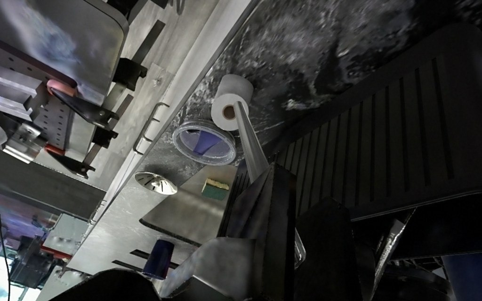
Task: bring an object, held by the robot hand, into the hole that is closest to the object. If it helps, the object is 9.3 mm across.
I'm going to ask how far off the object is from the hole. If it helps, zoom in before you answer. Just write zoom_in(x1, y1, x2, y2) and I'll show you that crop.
zoom_in(190, 60, 290, 160)
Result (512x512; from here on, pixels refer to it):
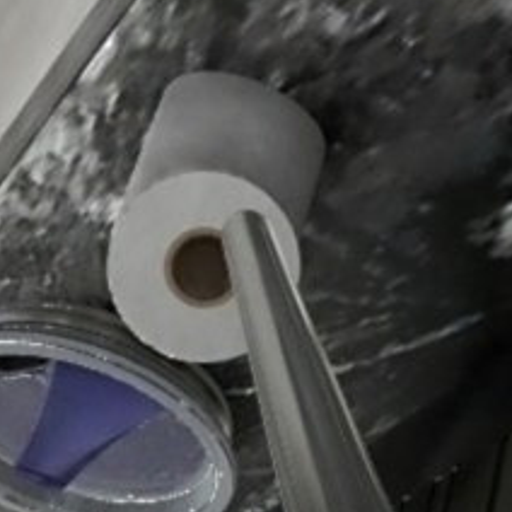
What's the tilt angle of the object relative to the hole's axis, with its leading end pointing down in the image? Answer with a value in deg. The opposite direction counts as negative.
-2
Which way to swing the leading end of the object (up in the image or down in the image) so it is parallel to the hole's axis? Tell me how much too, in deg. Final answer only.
down, 2°
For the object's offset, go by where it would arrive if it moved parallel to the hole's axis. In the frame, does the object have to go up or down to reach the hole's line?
It has to go down in the frame.
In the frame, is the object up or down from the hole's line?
It's up from the line in the frame.
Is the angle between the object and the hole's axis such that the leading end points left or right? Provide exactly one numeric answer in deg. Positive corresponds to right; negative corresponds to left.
0
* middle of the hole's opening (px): (204, 268)
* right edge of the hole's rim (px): (238, 267)
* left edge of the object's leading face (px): (221, 235)
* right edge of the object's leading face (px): (273, 235)
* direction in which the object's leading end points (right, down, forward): [-0.06, -0.31, 0.95]
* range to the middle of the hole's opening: 29.3 cm
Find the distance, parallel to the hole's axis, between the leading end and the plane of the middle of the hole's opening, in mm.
Unclear when looking along the axis: roughly 0 to 27 mm. A side view would help.
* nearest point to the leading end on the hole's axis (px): (206, 275)
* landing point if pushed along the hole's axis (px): (244, 228)
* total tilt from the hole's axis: 2°
